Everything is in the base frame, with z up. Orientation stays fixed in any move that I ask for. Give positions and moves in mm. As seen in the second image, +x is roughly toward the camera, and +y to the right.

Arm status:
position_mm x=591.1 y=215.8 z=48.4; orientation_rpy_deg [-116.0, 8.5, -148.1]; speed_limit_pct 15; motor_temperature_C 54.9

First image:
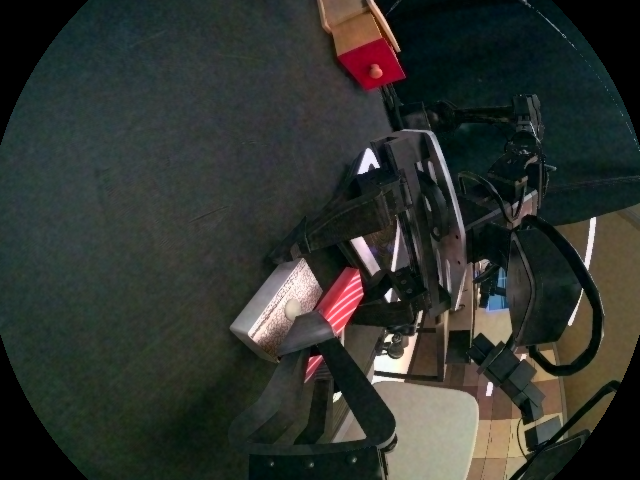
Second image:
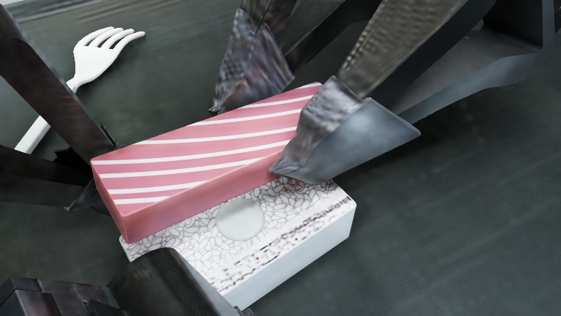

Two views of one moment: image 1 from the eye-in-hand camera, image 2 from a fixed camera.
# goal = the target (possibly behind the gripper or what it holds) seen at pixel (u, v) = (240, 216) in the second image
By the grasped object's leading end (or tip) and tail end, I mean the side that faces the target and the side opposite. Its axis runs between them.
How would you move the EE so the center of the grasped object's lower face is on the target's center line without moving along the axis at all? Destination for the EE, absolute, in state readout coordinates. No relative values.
x=595.5 y=215.2 z=48.4

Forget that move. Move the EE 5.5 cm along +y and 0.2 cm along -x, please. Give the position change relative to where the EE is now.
x=-2.0 y=55.0 z=0.0
